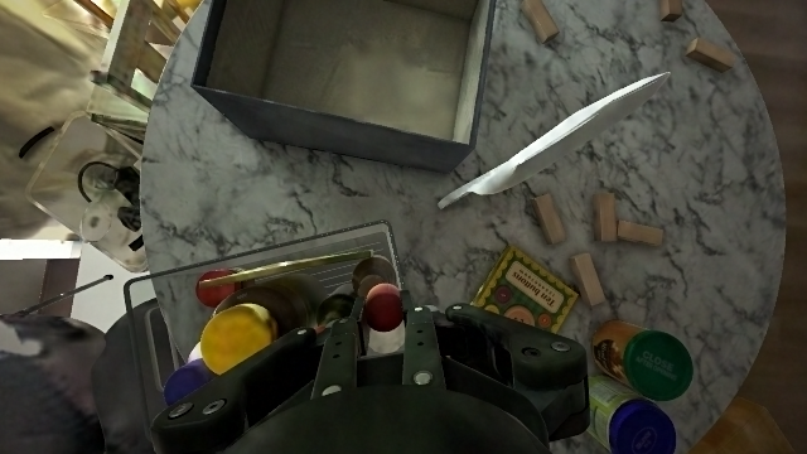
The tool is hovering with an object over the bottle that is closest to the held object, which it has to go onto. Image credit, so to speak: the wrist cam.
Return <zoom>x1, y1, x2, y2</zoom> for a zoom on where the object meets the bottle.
<zoom>340, 240, 470, 370</zoom>
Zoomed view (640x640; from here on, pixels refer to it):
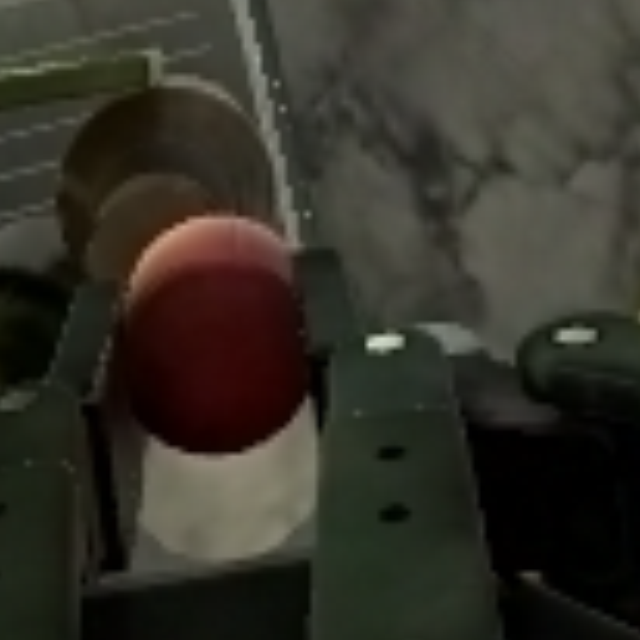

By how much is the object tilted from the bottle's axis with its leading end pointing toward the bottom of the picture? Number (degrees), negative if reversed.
-9

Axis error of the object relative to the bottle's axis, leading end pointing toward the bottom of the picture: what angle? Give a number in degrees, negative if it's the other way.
-9
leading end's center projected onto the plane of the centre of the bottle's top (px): (215, 268)
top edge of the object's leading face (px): (218, 214)

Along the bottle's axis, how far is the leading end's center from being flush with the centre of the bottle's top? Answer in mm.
Hard to tell from nearly end-on: probably 24 to 46 mm. A look from the side would help.

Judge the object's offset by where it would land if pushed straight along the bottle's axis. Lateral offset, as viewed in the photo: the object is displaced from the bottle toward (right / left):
Right
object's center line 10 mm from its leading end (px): (219, 332)
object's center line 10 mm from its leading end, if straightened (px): (218, 320)

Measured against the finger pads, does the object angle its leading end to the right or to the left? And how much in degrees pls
1° left

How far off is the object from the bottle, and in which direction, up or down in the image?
2.2 mm down

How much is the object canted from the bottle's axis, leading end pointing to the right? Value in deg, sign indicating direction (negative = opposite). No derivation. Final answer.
-1
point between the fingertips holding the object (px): (220, 333)
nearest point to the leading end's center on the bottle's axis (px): (148, 289)
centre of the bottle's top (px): (156, 254)
